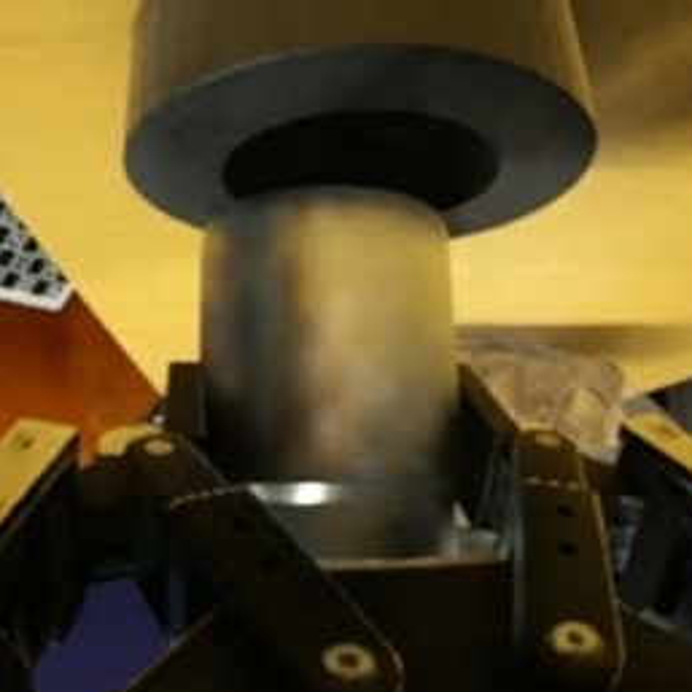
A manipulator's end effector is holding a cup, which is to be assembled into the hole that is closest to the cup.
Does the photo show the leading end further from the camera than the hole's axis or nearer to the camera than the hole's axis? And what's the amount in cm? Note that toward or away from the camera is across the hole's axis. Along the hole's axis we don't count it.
1.53 cm further
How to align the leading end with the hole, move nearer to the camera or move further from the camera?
Nearer
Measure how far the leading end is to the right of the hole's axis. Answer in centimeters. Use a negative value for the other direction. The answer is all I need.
-0.82
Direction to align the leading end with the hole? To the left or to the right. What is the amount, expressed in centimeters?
0.82 cm right
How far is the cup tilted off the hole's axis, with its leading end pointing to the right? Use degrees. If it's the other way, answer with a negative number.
0
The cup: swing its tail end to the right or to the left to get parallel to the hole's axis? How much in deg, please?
0°
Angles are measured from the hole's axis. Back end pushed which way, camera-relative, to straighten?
Toward the camera.
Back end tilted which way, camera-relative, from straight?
Away from the camera.
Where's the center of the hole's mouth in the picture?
(361, 177)
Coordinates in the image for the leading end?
(323, 217)
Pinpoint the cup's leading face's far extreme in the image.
(327, 244)
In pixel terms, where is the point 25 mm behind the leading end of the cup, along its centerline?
(327, 331)
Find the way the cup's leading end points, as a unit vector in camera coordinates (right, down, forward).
[0.00, -0.99, 0.14]
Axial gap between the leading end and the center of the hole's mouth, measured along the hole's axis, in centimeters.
0.25 cm
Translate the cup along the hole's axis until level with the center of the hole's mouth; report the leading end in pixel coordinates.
(323, 206)
